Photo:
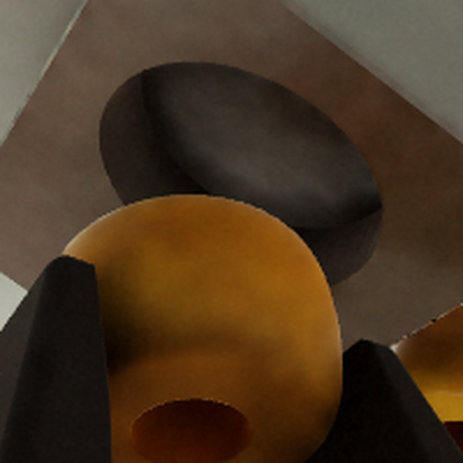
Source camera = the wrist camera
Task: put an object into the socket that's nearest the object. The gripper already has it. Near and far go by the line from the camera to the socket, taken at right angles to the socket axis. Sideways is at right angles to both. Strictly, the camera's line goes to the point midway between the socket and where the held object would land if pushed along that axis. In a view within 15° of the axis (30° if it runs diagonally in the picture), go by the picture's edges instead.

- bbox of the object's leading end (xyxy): [56, 184, 312, 355]
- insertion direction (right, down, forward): [0.38, -0.66, 0.65]
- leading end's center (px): (185, 277)
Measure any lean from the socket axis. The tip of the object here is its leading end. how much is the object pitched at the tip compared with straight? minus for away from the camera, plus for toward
-12°
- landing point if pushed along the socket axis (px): (237, 185)
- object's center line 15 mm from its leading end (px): (189, 402)
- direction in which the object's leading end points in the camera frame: [-0.06, -0.68, 0.73]
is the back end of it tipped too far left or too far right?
right
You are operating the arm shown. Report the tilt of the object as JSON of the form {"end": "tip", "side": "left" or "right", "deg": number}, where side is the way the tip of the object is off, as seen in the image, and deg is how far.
{"end": "tip", "side": "left", "deg": 23}
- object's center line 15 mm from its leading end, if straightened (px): (118, 396)
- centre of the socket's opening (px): (235, 186)
